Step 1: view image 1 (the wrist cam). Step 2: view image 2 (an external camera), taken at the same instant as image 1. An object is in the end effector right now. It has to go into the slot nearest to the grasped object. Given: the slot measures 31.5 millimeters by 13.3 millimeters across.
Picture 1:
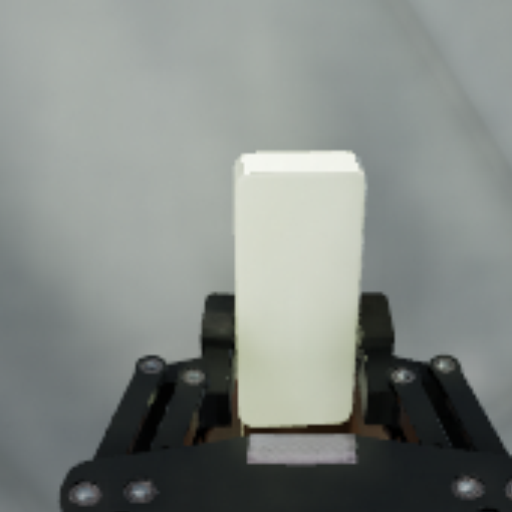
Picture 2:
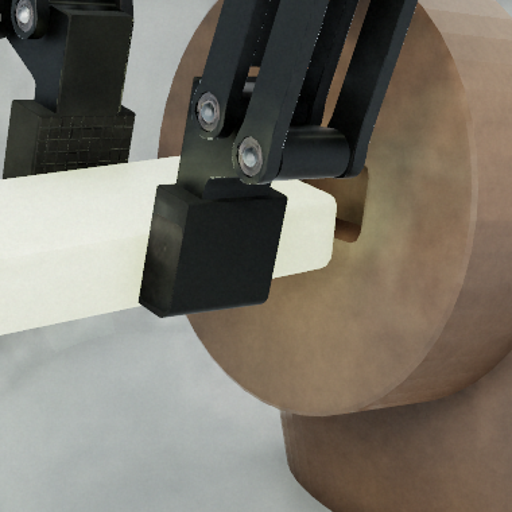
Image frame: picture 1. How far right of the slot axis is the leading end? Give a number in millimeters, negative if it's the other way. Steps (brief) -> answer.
Leading end at (294, 414), slot at (300, 429)
Gap along the axis ≈ 3.7 mm
Pushed straight in, it lands at (294, 422)
Its miss has a component of 6.1 px left
Scale that way ≈ 3.66 px/mm
Offset = 6.1 / 3.66 = 1.7 mm
=> -1.7

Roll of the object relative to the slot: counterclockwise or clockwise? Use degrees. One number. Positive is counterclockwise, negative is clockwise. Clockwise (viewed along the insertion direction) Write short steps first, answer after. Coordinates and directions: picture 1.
Across its leading end, its midline runs from (242, 415) to (345, 411)
Matched to the slot, that would run from (242, 418) to (345, 408)
So it's rolled about 5° clockwise
=> -5

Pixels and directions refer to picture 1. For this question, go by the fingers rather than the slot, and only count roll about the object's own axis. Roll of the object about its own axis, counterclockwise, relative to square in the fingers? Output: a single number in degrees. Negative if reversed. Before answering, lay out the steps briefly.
Across its leading end, its midline runs from (242, 415) to (345, 411)
Square in the fingers, that would run from (242, 413) to (346, 413)
So it's rolled about 3° counterclockwise
=> +3

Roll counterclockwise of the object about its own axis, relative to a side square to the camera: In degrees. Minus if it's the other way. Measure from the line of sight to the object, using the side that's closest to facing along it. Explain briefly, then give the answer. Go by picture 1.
Across its leading end, its midline runs from (242, 415) to (345, 411)
Square to the camera, that would run from (242, 412) to (346, 414)
So it's rolled about 5° counterclockwise
=> +5

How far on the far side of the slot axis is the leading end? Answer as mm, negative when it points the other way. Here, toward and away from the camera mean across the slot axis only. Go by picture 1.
+2.8

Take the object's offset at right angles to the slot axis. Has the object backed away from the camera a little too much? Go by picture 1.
Yes

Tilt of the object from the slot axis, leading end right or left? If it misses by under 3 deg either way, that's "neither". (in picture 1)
neither

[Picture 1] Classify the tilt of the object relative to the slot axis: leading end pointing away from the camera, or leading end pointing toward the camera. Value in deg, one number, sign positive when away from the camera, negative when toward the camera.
-8

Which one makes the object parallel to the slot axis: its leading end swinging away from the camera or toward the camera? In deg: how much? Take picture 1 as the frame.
away, 8 deg

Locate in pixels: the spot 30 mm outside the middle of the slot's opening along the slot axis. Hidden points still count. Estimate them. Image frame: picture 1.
(300, 358)

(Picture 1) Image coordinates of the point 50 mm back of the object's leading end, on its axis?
(297, 266)

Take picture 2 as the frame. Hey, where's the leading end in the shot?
(284, 205)

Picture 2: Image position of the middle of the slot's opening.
(298, 185)

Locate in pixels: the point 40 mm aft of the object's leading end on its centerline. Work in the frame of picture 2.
(75, 240)

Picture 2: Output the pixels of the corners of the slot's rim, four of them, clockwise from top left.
(242, 129), (370, 164), (358, 246), (232, 205)

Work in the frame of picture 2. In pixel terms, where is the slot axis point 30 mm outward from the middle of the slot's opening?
(155, 185)

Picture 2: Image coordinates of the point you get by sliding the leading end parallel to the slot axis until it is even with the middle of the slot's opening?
(300, 205)
